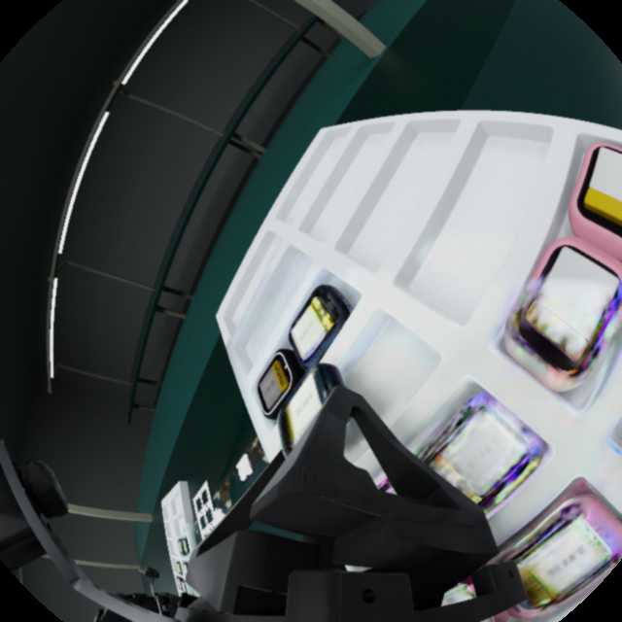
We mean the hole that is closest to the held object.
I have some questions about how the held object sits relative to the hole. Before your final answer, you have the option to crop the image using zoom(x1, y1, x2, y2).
zoom(180, 230, 540, 590)
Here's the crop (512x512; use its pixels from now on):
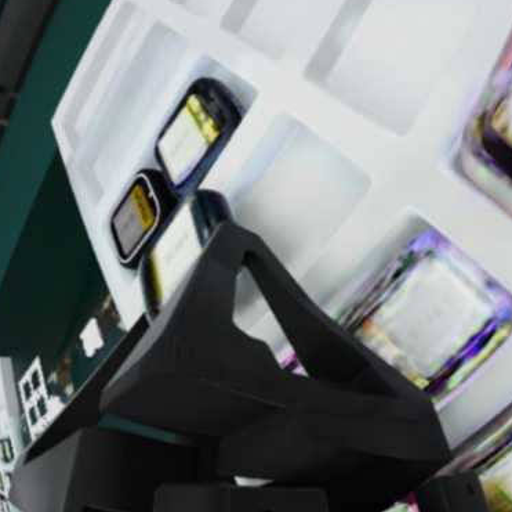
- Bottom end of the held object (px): (199, 265)
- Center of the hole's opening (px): (227, 267)
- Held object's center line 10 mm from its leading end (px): (176, 259)
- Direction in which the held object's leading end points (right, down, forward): [0.84, 0.38, 0.39]
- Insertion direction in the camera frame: [0.77, 0.26, 0.59]
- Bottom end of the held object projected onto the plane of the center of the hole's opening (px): (210, 265)
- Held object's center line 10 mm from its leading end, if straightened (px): (178, 264)
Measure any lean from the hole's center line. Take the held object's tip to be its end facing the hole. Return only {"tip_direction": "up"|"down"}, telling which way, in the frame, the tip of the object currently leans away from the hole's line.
{"tip_direction": "down"}
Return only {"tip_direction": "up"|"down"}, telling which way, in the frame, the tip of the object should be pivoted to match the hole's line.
{"tip_direction": "up"}
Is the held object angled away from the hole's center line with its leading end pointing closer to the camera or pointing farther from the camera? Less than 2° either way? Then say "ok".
Closer
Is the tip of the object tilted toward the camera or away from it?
toward
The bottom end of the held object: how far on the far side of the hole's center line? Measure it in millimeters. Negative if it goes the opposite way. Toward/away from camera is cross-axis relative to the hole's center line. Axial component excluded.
9.0
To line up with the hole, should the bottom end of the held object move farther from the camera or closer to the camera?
Closer
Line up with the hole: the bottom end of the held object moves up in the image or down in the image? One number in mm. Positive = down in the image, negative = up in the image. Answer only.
0.7
